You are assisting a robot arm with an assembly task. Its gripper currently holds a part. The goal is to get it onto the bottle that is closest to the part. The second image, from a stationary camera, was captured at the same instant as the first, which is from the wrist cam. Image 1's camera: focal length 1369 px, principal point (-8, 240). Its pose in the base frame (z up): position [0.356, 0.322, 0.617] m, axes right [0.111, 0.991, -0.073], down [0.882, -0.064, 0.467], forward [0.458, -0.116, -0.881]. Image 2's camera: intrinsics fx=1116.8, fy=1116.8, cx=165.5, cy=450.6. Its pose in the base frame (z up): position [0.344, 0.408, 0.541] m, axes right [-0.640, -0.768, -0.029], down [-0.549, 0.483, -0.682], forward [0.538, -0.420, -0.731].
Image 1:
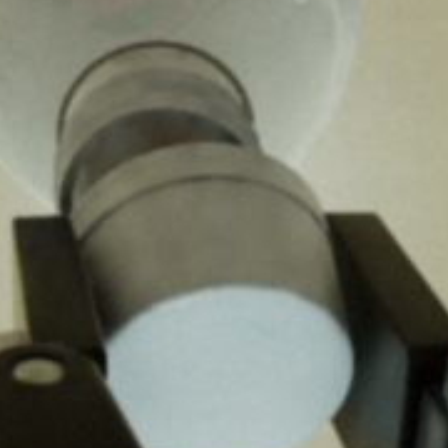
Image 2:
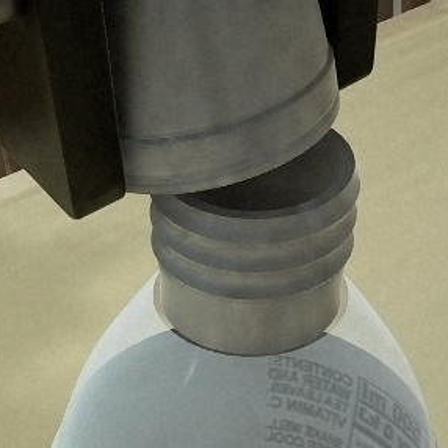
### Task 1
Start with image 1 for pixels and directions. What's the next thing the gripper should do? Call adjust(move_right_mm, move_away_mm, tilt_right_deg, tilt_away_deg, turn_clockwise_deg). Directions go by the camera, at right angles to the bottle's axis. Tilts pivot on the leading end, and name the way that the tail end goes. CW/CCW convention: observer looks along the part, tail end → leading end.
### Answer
adjust(-3.1, -5.1, -4, -12, 0)
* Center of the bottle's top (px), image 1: (160, 202)
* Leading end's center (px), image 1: (191, 250)
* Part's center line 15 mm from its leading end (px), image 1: (209, 335)
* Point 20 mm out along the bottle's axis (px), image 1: (167, 283)
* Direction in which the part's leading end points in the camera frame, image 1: [-0.03, -0.64, 0.77]
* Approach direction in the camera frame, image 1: [0.07, -0.47, 0.88]
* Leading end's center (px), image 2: (207, 128)
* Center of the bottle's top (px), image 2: (254, 159)
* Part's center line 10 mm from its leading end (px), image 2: (190, 49)
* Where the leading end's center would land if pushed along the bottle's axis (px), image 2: (207, 153)
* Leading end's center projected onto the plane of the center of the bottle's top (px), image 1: (189, 236)

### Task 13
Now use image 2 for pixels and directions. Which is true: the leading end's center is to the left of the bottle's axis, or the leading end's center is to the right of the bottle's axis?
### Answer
Left

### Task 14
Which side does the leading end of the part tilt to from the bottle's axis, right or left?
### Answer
Right
